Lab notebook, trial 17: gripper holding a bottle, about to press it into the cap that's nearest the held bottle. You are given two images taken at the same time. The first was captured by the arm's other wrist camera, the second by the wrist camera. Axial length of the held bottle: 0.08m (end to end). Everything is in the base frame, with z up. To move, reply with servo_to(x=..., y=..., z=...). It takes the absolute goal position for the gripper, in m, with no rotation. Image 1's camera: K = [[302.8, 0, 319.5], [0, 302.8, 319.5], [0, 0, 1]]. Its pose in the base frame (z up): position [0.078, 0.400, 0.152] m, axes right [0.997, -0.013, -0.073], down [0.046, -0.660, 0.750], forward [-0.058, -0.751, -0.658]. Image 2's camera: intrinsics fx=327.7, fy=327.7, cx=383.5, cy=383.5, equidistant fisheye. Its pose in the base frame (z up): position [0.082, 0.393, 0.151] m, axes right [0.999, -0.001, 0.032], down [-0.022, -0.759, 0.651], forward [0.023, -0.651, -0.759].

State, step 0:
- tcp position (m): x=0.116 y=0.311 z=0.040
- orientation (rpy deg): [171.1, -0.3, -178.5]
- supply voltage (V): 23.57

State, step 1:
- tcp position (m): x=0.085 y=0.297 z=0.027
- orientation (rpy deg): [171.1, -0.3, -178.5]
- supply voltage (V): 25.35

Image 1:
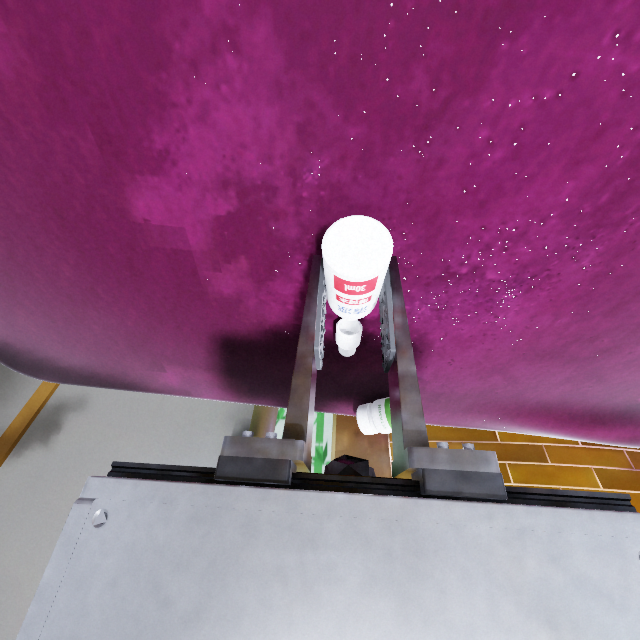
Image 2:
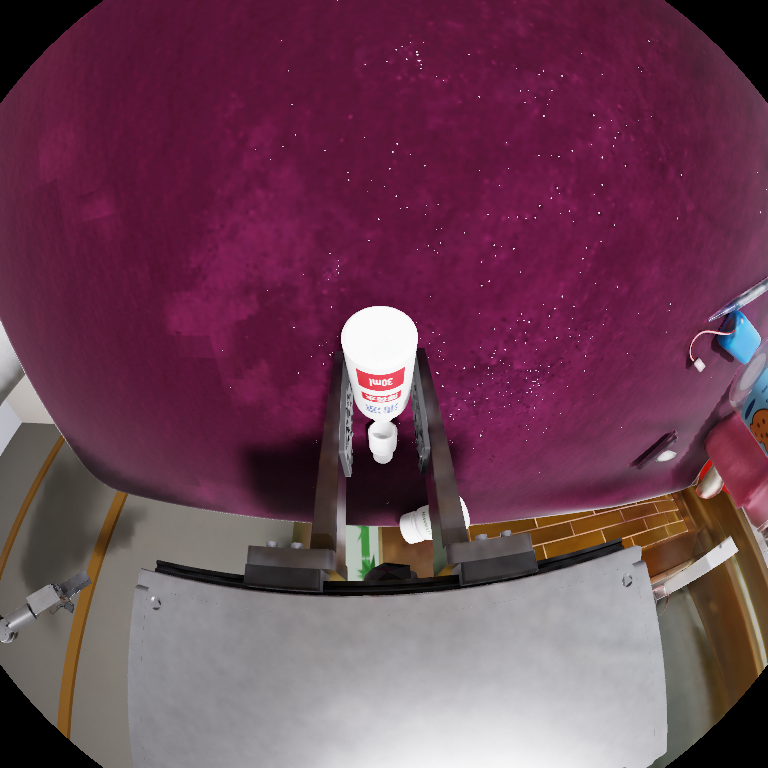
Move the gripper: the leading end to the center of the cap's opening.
servo_to(x=0.085, y=0.277, z=0.024)
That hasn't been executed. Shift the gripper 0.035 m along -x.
servo_to(x=0.050, y=0.297, z=0.027)
